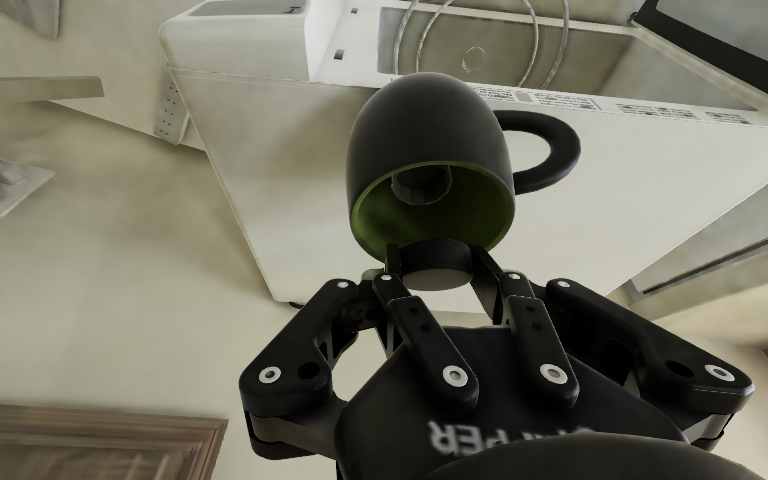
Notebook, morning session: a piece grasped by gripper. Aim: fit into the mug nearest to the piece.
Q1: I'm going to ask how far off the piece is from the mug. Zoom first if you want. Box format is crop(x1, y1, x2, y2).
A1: crop(250, 40, 550, 340)
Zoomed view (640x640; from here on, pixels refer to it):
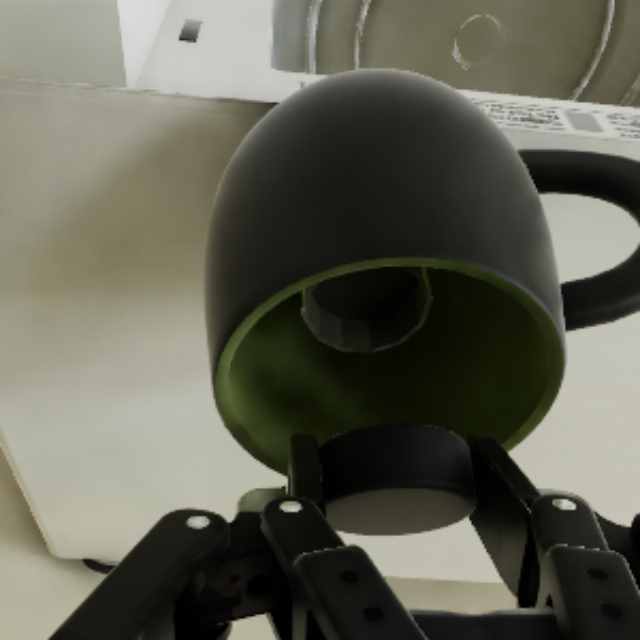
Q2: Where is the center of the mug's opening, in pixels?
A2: (383, 399)
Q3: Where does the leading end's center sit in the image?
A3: (388, 455)
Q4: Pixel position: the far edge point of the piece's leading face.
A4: (392, 482)
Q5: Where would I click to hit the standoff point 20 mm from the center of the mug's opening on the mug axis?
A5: (390, 461)
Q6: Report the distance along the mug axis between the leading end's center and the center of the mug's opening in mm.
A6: 5.7 mm
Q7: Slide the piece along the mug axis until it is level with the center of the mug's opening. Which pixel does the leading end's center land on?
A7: (386, 439)
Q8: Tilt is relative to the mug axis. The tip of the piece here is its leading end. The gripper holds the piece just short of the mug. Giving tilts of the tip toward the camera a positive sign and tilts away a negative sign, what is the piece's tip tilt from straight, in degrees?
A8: +13°
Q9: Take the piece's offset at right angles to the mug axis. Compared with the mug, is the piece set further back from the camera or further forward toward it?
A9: Further back
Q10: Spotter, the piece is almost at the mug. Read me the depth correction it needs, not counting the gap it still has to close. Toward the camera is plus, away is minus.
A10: +17.2 mm
